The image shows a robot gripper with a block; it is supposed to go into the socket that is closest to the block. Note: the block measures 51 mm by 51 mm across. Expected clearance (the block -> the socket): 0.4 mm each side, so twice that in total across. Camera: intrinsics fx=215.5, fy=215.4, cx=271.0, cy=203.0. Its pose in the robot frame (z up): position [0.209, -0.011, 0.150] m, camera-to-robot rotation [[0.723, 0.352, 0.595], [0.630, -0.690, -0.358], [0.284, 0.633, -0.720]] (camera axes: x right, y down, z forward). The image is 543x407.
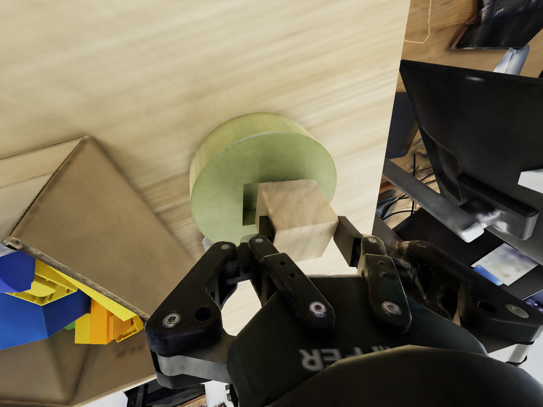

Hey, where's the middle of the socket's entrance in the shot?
[269, 203]

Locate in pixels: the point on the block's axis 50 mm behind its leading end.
[301, 245]

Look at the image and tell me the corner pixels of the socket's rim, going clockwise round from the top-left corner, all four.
[243, 183], [298, 179], [289, 219], [242, 225]

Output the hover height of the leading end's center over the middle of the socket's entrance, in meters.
0.006 m

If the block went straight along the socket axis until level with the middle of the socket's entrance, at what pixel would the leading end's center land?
[280, 197]

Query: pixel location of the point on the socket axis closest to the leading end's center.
[271, 207]

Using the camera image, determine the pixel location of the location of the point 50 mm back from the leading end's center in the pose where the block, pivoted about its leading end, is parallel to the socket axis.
[303, 241]

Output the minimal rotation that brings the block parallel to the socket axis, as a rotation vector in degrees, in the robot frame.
[-5, -3, 0]

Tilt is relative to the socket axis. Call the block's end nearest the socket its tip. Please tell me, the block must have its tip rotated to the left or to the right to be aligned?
To the left.

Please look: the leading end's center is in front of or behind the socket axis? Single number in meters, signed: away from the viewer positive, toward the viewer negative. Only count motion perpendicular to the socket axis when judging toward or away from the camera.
-0.001

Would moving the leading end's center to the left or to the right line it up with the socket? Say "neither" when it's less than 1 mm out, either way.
Left

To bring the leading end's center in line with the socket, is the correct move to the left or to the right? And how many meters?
Left, 0.013 m

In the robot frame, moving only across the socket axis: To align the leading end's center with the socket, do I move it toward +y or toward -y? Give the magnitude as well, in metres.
-y, 0.012 m

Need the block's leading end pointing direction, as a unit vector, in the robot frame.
[-0.06, 0.09, -0.99]

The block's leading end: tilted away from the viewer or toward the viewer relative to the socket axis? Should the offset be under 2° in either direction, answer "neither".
Toward

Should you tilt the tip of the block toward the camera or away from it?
away

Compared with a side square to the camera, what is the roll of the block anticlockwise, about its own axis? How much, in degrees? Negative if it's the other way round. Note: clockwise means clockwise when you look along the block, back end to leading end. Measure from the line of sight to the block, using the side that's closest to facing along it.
-25

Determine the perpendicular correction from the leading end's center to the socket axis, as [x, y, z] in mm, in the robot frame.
[-5.2, -11.5, 0.0]

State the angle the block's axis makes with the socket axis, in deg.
6°
